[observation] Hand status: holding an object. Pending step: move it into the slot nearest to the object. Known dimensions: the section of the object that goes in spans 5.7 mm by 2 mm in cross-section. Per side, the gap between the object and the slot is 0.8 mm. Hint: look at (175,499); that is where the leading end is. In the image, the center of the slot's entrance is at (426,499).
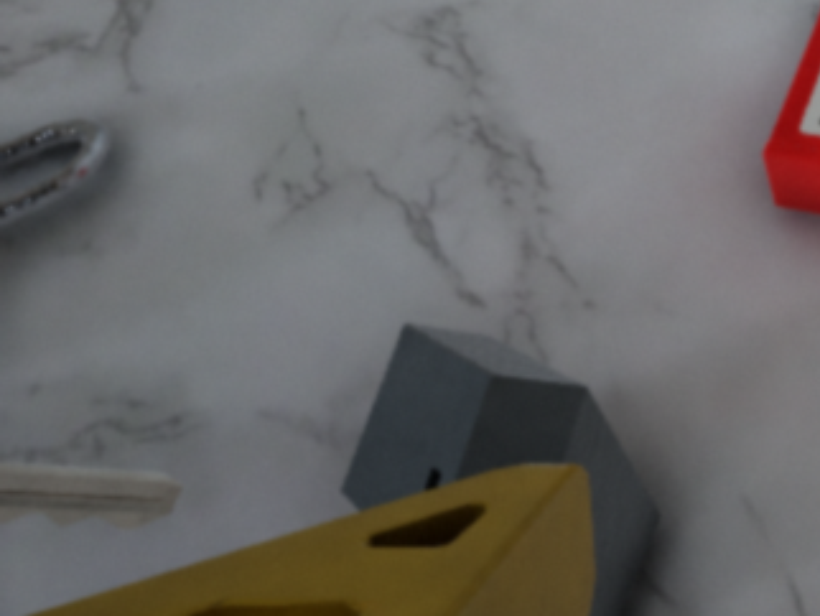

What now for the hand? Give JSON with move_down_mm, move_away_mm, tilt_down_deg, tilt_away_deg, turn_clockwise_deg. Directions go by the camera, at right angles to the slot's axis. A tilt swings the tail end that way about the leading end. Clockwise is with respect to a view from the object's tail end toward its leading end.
{"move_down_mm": -1.3, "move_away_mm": 3.7, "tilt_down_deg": 0, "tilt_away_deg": 1, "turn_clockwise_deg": -9}
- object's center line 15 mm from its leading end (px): (17,493)
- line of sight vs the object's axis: 74°
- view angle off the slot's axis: 66°
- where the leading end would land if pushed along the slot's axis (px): (435,511)
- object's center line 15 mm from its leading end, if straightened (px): (17,492)
